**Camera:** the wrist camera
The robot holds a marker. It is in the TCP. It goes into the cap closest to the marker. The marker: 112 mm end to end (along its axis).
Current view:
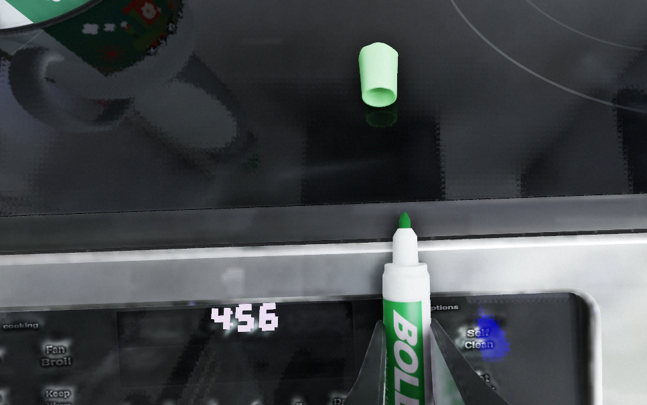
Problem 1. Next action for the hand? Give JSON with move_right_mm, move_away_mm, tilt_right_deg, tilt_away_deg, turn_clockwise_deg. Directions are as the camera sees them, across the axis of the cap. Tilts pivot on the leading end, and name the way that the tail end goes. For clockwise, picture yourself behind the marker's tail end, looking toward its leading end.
{"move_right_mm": -8.1, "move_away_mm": -1.6, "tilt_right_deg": 2, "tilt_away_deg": -13, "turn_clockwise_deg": 0}
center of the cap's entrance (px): [379, 97]
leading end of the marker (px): [404, 212]
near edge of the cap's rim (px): [378, 87]
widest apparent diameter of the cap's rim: 31 px
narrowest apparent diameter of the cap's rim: 18 px
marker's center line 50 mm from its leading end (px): [407, 355]
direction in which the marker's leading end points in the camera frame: [-0.02, -0.98, 0.20]
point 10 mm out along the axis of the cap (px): [380, 116]
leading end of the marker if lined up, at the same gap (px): [383, 212]
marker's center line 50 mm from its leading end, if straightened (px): [413, 364]
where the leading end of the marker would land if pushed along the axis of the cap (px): [397, 98]
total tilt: 13°
